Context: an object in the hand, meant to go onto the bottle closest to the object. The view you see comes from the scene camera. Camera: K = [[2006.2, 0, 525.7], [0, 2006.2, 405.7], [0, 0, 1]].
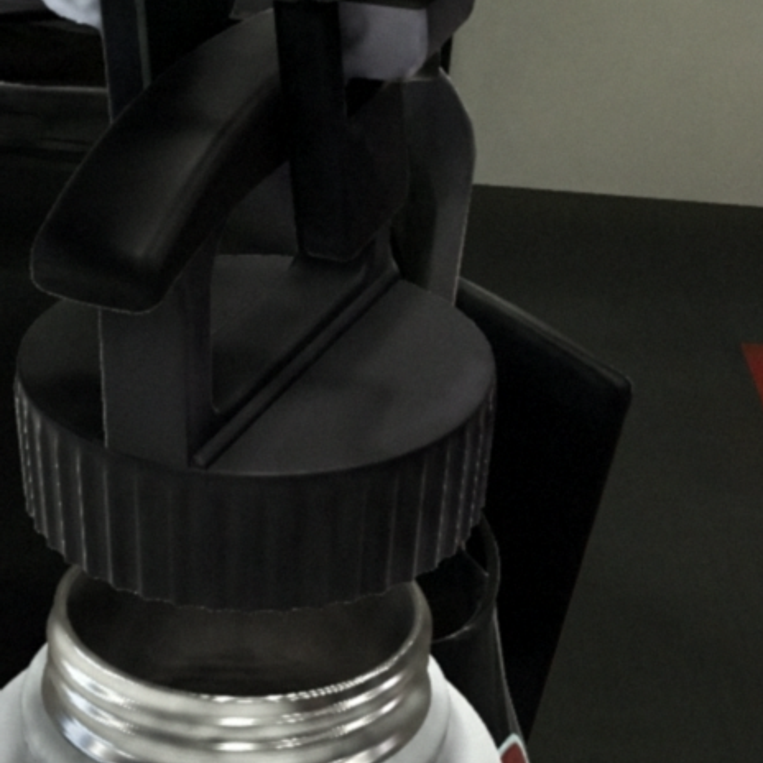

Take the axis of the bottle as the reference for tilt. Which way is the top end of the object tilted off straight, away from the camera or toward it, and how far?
Toward the camera, 4 degrees
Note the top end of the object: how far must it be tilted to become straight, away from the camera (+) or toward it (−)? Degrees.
4°
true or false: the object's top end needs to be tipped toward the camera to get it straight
false
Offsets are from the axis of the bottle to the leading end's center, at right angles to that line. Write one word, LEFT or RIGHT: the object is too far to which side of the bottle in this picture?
RIGHT
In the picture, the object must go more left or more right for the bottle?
More left
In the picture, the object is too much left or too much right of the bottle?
Too much right
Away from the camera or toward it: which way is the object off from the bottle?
toward
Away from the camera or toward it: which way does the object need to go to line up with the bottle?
away
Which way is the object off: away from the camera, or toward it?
toward
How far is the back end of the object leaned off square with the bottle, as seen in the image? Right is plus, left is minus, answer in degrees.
-2°
